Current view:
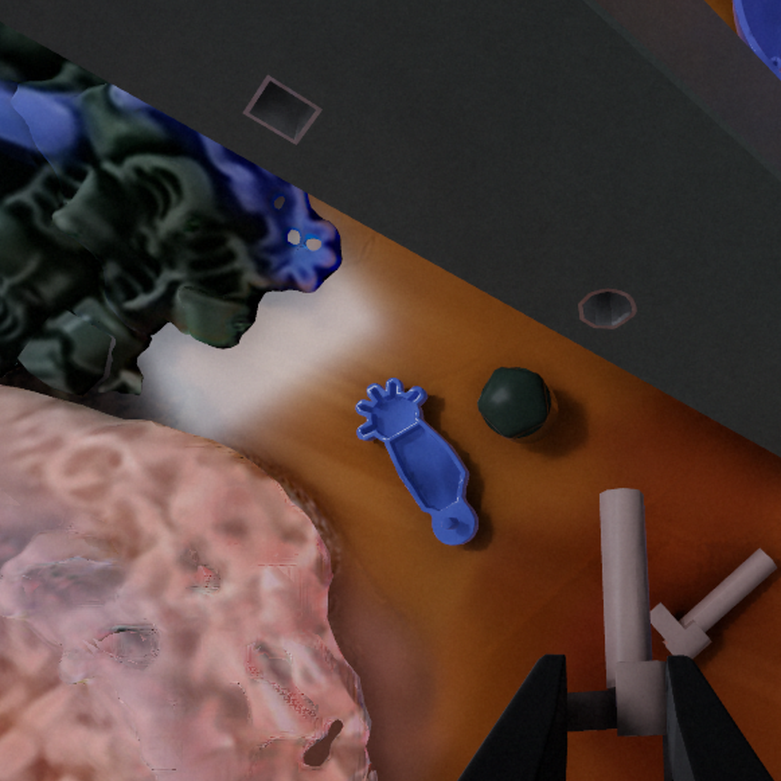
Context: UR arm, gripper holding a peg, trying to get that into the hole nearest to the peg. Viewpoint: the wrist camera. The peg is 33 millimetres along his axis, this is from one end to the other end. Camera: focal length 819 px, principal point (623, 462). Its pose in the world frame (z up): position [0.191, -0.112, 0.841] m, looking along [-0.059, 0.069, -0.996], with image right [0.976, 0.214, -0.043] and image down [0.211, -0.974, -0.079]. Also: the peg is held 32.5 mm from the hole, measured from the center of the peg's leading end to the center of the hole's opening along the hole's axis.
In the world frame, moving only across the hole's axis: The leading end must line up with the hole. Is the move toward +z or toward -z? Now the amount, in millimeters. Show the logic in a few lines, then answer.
Move to the right ≈ -0.1 mm, along [0.96, 0.29, -0.04]
Move away from the viewer ≈ -2.7 mm, along [0.09, -0.44, -0.89]
z: -0.1 × -0.04 + -2.7 × -0.89 = 2.4 mm
Answer: +z, 2.4 mm

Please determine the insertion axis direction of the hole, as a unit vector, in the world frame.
[-0.28, 0.85, -0.45]

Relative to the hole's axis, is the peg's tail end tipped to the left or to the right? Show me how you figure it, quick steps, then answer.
Leading end at (621, 494)
30 mm back along its center line: (630, 715)
If it were straight, that would be at (637, 707)
The difference has a component of 7.5 px to the left
At about 7.9 px/mm, that's 7.5 / 7.9 = 0.9 mm
Its tail end leans asin(0.9 / 30) = 2° that way, so its leading end points to the right
Answer: Left

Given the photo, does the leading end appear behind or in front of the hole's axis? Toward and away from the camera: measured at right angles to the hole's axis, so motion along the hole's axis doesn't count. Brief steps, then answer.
Leading end at (621, 494), hole at (606, 309)
Gap along the axis ≈ 32.5 mm
Pushed straight in, it lands at (608, 320)
Its miss has a component of 11.2 px away from the viewer
Scale that way ≈ 4.18 px/mm
Offset = 11.2 / 4.18 = 2.7 mm
Answer: Behind

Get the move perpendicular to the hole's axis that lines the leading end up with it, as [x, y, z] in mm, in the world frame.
[-0.3, 1.2, 2.4]

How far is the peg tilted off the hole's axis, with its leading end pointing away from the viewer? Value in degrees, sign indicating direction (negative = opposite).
-12

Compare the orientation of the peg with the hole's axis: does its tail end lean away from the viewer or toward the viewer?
Away
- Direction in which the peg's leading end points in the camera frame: [-0.04, -0.94, 0.33]
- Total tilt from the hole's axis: 12°
